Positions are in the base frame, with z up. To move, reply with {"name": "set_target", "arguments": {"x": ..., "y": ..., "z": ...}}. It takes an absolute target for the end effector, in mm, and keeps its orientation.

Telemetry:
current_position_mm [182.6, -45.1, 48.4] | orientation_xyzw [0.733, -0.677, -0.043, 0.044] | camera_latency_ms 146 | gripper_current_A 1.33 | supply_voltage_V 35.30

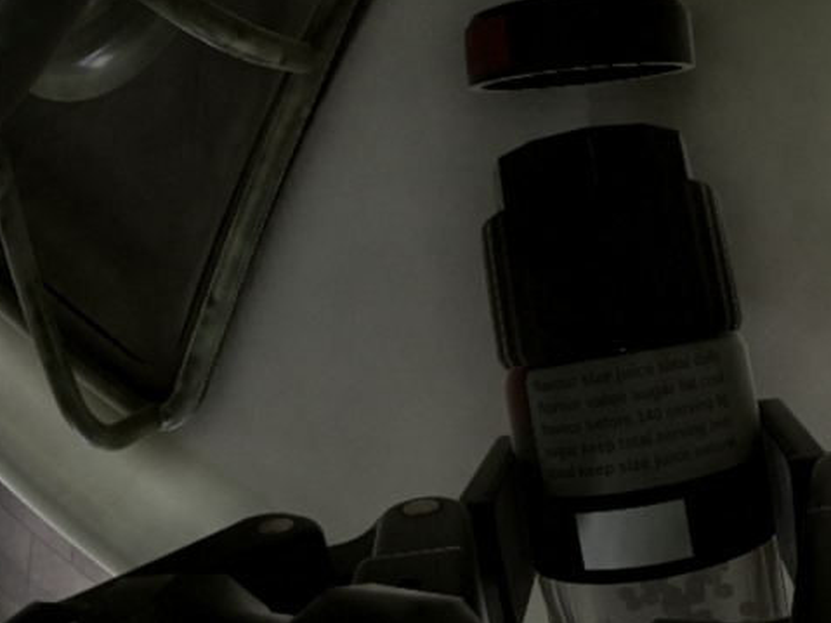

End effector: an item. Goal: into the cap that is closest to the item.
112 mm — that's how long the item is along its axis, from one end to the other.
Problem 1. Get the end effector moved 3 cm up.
{"name": "set_target", "arguments": {"x": 182.6, "y": -45.1, "z": 78.4}}
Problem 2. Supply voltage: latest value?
35.30 V
